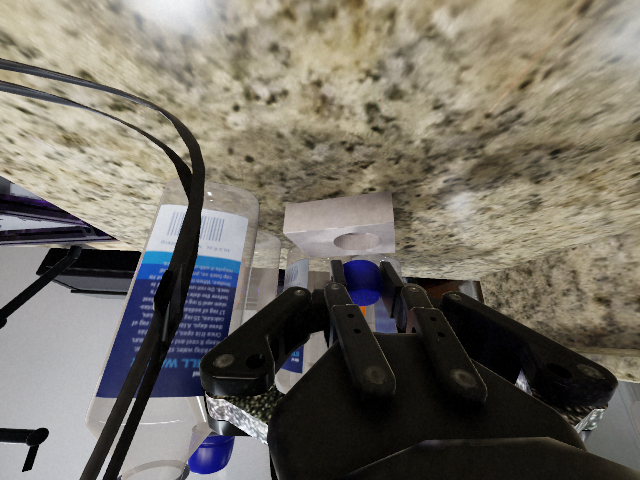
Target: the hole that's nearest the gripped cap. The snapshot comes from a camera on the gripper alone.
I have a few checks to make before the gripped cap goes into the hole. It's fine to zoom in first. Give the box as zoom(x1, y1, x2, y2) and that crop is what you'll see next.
zoom(300, 210, 430, 340)
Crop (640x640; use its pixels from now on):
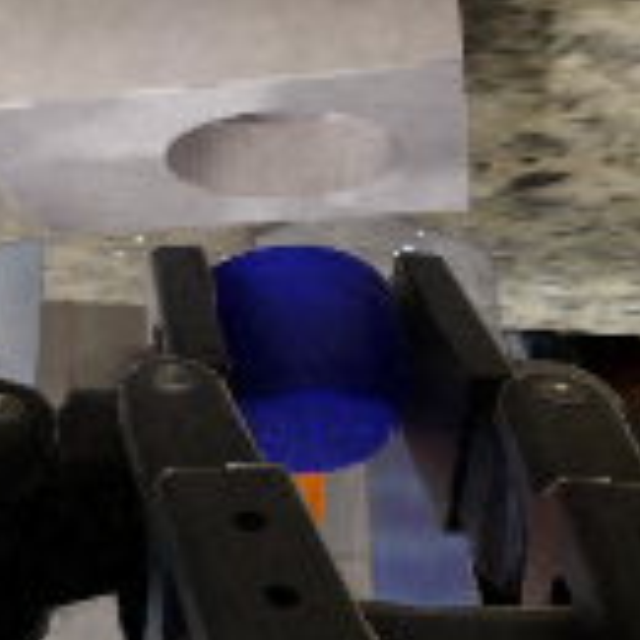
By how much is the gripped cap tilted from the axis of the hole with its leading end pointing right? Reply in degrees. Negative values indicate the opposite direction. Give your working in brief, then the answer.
Leading end at (286, 299)
20 mm back along its center line: (299, 422)
If it were straight, that would be at (290, 436)
The difference has a component of 9.0 px right
At about 7.27 px/mm, that's 9.0 / 7.27 = 1.2 mm
Its rear end leans asin(1.2 / 20) = 3° that way, so its leading end points left
Answer: -3
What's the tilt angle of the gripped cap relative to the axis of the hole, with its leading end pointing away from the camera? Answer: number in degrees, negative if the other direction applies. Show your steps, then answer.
If it were straight, the gripped cap would be seen about 75° from end-on
It's seen about 57° from end-on
Its rear end leans 75 - 57 = 18° closer to the camera, so its leading end points farther from the camera
Answer: 18
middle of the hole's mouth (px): (282, 158)
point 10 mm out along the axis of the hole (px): (284, 219)
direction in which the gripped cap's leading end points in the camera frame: [0.02, -0.76, 0.65]
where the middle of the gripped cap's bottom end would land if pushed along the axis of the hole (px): (283, 163)
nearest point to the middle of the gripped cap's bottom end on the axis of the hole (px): (286, 295)
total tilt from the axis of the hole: 18°
